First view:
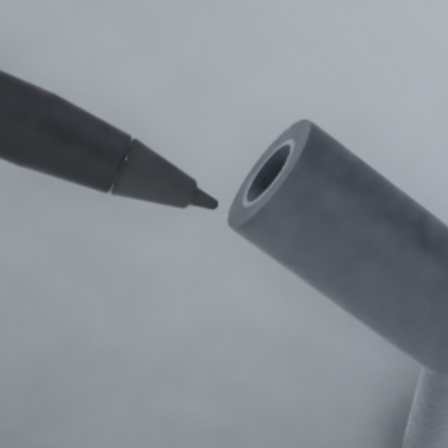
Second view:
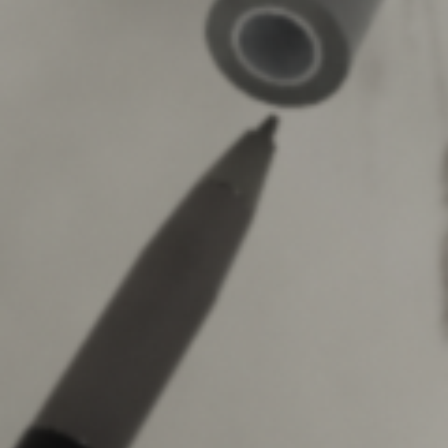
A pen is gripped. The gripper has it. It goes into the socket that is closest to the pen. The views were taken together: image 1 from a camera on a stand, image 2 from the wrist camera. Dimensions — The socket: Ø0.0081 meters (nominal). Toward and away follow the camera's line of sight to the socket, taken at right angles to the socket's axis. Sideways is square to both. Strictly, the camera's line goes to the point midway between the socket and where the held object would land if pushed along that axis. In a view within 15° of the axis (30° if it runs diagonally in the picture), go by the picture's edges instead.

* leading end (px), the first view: (218, 206)
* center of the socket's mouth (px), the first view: (268, 173)
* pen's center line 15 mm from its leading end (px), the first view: (96, 155)
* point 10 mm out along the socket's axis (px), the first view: (199, 122)
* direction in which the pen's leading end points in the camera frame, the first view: [0.91, 0.37, 0.18]
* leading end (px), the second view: (275, 115)
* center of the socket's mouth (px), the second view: (276, 46)
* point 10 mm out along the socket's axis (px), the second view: (244, 106)
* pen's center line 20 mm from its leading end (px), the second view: (185, 264)
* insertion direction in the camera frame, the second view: [0.33, -0.71, 0.62]
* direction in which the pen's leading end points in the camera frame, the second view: [0.46, -0.80, 0.40]
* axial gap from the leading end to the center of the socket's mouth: 2.8 mm
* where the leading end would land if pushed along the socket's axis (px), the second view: (284, 99)
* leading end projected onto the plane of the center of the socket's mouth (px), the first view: (237, 220)

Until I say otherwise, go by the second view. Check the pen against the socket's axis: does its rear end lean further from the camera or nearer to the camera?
further

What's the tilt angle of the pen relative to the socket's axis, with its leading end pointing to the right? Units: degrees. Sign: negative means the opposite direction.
+4

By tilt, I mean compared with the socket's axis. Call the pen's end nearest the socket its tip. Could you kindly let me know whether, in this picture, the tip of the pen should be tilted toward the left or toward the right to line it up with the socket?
The tip should be tilted toward the left.

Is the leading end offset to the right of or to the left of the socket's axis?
right

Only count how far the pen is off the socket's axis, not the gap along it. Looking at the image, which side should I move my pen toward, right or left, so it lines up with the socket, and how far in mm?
Left, 3.2 mm

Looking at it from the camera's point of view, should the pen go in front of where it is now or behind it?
front

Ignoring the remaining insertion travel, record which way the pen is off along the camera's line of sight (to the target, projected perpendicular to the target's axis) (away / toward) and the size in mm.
Away, 5.8 mm

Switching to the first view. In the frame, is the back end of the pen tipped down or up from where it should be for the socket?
down

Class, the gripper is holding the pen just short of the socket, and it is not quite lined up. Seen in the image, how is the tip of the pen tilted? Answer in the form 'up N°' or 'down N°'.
up 13°
